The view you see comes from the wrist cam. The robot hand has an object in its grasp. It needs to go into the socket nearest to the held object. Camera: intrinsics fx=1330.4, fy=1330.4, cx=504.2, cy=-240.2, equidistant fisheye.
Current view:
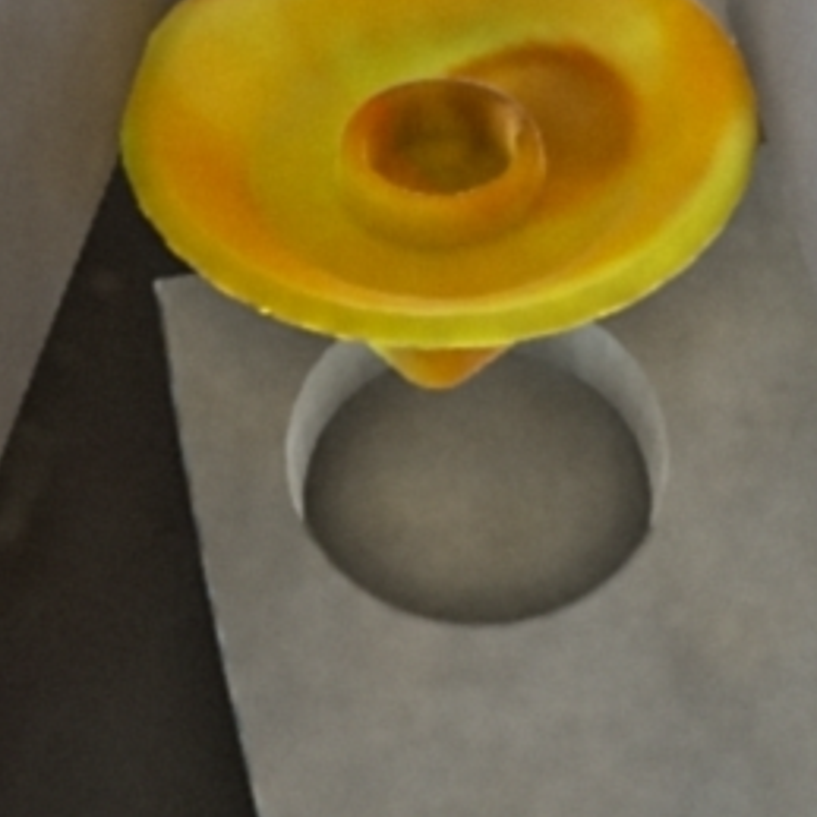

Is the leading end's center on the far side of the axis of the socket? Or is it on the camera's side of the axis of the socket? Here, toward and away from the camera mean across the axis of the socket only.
far side
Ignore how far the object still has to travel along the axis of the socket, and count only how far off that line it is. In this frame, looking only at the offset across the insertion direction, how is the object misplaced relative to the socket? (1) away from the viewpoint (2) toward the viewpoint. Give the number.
1
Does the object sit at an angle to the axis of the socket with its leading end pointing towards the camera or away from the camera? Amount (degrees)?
11.5 degrees towards
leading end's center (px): (441, 279)
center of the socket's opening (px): (477, 447)
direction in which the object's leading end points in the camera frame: [-0.02, 0.89, 0.45]
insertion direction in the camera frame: [-0.02, 0.79, 0.62]
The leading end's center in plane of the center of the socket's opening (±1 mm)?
no
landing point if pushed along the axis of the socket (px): (443, 343)
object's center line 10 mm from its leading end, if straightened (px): (438, 198)
